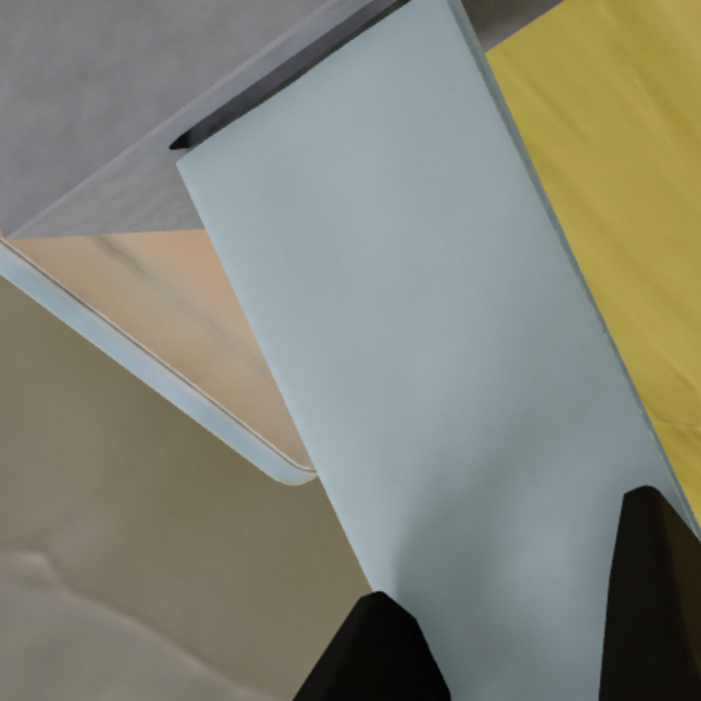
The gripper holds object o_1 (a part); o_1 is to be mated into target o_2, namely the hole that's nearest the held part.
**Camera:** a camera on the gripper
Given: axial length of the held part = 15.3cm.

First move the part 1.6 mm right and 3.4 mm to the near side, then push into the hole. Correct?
Yes. It's already straight, so go ahead.
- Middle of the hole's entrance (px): (306, 54)
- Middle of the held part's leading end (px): (302, 75)
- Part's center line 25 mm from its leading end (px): (391, 262)
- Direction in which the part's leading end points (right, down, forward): [-0.43, -0.90, -0.04]

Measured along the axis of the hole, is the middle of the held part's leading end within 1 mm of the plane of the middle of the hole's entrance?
Yes
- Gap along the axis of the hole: 0.9 mm
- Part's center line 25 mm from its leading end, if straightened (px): (396, 259)
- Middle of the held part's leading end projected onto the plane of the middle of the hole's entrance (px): (299, 69)
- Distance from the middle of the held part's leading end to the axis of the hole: 3.7 mm
